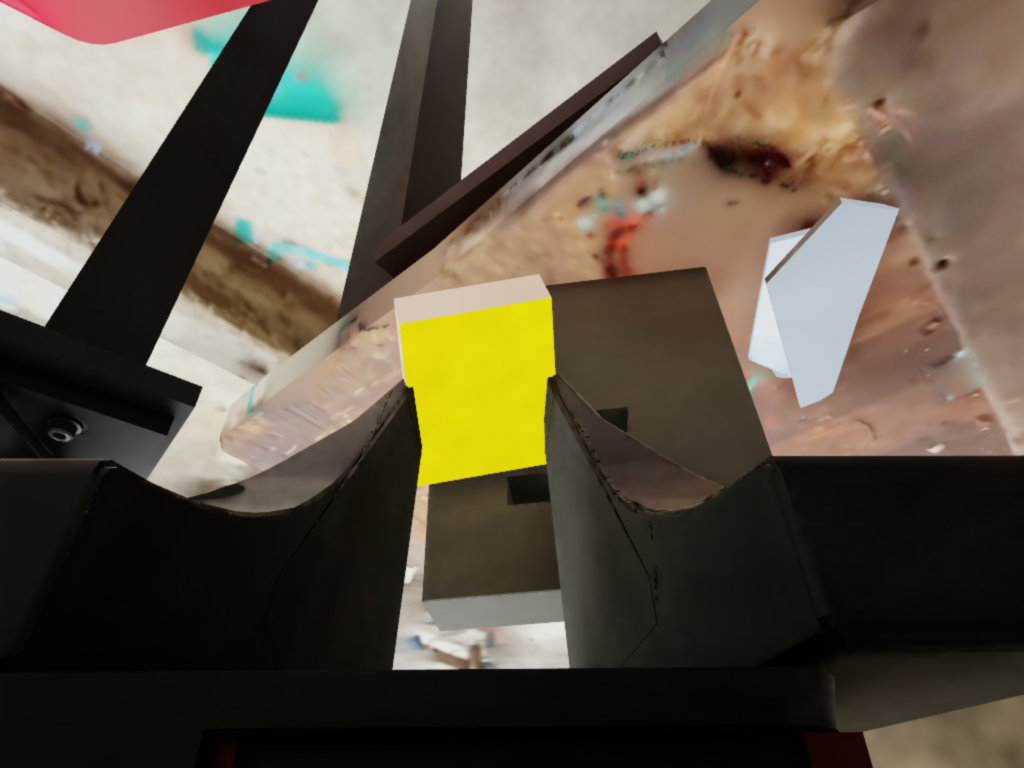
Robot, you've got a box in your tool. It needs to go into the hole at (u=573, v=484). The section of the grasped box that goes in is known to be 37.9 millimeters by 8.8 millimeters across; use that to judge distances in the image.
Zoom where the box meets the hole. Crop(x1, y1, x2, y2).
crop(290, 200, 740, 650)
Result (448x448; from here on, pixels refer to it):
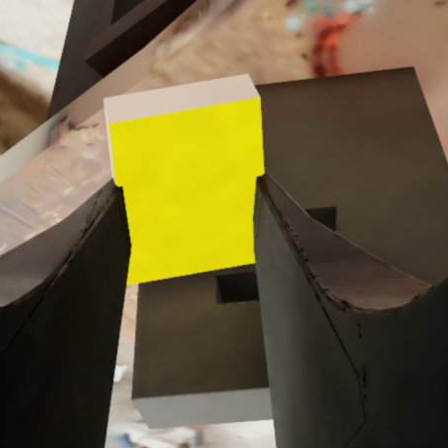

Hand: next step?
Swing the box's tail end 11° to the left and 6° toward the viewer, pivoting on its leading end. Turn it 13° clockwise, as seen from its tail end. Shift the box 22.1 mm to the right and 0.6 mm away from the viewer. Then guide it straight in.

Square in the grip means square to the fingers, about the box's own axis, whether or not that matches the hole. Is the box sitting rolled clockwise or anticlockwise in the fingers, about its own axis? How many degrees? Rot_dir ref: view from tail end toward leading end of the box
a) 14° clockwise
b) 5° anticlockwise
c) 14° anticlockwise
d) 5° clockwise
c

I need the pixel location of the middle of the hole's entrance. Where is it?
(282,283)

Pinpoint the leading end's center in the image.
(195,259)

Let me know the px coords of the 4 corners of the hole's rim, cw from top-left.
(215,275), (347,262), (352,291), (216,304)

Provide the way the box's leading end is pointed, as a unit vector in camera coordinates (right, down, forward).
[-0.05, 0.74, 0.67]

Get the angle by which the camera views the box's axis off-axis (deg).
41°

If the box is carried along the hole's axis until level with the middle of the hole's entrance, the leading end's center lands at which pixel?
(207,299)

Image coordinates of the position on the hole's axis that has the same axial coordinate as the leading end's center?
(278,241)
